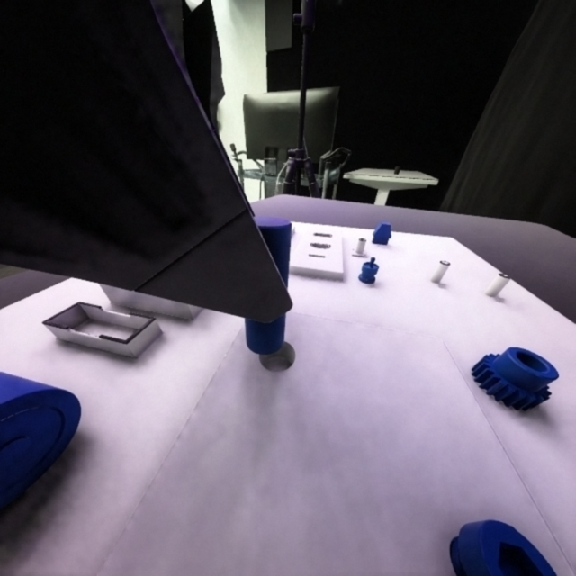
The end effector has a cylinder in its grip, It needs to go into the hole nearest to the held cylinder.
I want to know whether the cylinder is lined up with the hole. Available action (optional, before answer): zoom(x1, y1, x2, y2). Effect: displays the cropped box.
zoom(130, 180, 380, 430)
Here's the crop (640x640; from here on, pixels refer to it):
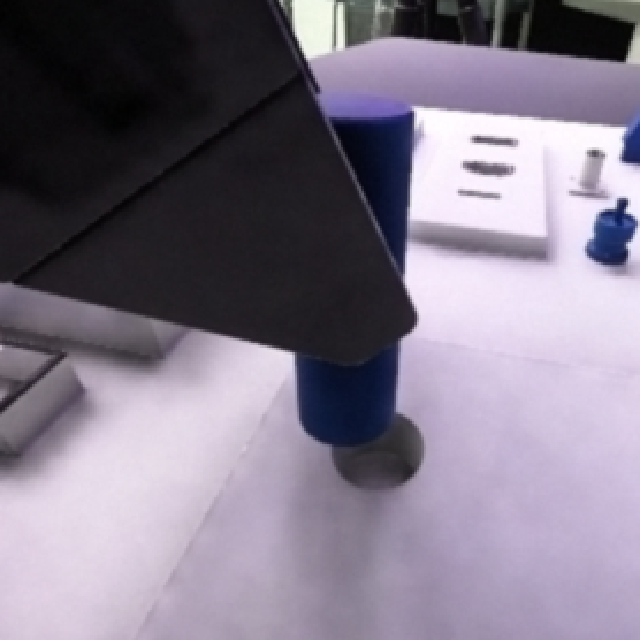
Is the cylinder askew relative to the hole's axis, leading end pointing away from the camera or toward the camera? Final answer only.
Toward
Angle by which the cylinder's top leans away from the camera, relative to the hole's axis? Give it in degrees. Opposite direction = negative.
5
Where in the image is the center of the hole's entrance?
(378, 446)
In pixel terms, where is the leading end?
(347, 410)
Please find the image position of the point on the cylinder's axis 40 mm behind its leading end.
(347, 180)
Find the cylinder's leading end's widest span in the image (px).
97 px
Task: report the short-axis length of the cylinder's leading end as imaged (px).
71 px
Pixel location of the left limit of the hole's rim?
(331, 449)
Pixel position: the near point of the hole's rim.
(380, 490)
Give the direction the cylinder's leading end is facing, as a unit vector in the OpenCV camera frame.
[-0.06, 0.87, 0.49]
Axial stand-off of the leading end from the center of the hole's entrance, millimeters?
10.6 mm
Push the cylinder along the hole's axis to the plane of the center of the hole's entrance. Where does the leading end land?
(349, 448)
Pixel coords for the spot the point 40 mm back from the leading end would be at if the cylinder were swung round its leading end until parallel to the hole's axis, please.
(335, 191)
